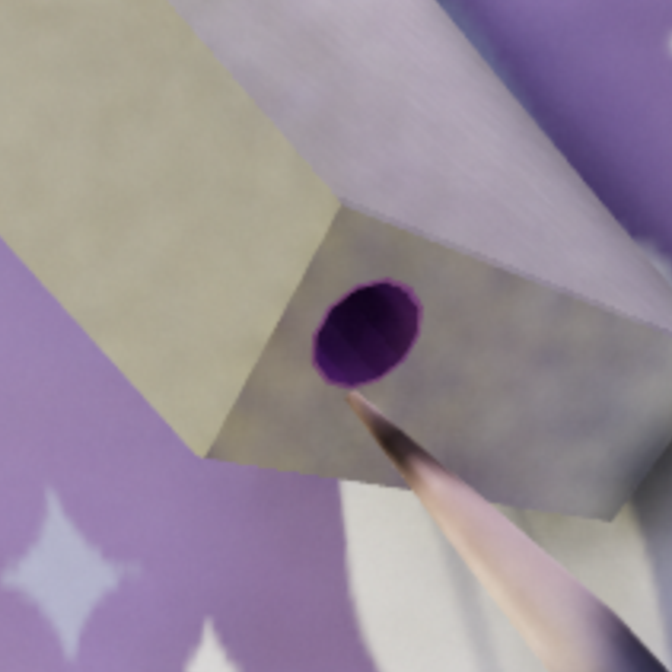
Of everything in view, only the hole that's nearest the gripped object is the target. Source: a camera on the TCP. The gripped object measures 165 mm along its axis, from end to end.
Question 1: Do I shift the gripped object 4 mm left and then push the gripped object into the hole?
Not yet. That move goes the wrong way. Tilt the gripped object's back end 2 deg left and 14 deg towards the camera, pivoting on its leading end. Move the gripped object 4 mm right. Then guide it straight in.
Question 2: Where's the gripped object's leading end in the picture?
(350, 395)
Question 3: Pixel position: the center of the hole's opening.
(368, 335)
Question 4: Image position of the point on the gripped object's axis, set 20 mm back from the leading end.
(564, 623)
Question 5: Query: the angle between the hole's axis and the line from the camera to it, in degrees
57 deg
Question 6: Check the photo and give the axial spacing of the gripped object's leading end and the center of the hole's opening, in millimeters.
2 mm
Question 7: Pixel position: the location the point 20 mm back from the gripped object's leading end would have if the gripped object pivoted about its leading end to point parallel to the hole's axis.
(541, 614)
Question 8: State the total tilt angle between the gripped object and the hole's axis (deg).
15 deg
